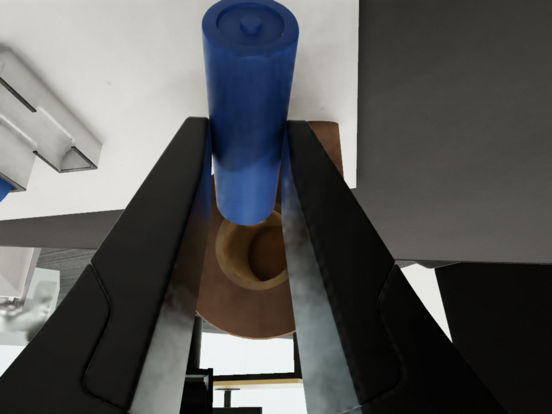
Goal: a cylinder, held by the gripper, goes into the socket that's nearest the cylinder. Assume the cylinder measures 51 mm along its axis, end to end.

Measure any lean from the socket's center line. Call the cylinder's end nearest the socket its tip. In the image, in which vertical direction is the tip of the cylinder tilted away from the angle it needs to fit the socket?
Down

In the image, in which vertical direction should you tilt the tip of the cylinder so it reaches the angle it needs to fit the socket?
Up

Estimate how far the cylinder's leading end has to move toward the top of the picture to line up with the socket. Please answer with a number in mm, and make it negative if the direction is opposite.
-9

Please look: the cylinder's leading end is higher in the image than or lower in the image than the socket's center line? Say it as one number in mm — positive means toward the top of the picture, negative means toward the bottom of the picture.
9

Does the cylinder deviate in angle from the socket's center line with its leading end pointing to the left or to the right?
left

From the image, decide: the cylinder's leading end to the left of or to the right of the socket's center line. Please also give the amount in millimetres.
0 mm
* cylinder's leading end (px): x=246, y=202
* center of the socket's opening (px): x=258, y=243
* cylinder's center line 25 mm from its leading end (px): x=248, y=136

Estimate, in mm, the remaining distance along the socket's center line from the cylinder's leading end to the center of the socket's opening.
Unclear when looking along the axis: about 5 to 18 mm. A side view would settle it.
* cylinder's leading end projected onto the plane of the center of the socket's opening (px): x=256, y=212
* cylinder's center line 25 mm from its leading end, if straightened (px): x=214, y=172
